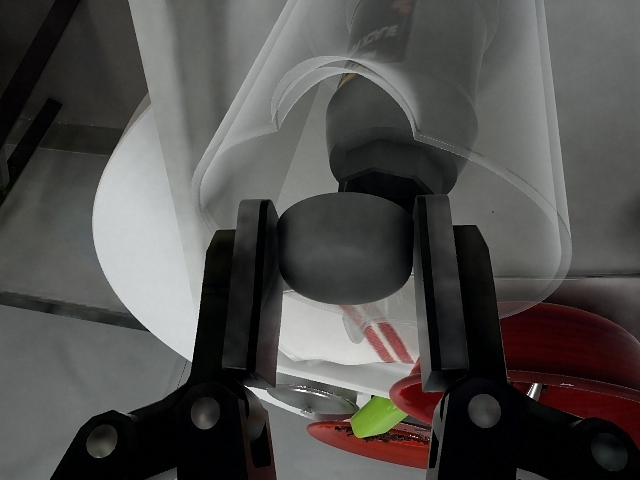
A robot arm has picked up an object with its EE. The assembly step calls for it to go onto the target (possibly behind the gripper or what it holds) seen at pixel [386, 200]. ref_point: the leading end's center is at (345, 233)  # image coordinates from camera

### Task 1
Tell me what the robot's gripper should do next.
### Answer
Swing the object's back end 10° left and 3° away from the camera, pivoting on its leading end. Move the object 7.7 mm right. Then push it straight on.

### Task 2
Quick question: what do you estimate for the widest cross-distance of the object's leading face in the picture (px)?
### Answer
139 px

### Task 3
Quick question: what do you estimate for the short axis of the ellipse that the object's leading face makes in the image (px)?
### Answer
75 px

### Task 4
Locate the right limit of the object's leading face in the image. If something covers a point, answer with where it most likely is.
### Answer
(414, 237)

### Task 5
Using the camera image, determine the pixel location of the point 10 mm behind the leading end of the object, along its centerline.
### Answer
(345, 273)

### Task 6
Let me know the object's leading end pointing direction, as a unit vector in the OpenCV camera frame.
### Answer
[0.03, -0.85, 0.52]

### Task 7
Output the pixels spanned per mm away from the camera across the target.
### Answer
2.4

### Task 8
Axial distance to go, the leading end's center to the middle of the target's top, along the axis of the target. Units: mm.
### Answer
11.5 mm

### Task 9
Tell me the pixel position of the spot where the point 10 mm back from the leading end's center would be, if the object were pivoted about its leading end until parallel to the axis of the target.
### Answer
(336, 273)

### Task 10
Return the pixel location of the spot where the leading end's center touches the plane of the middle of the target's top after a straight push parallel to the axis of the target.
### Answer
(354, 192)
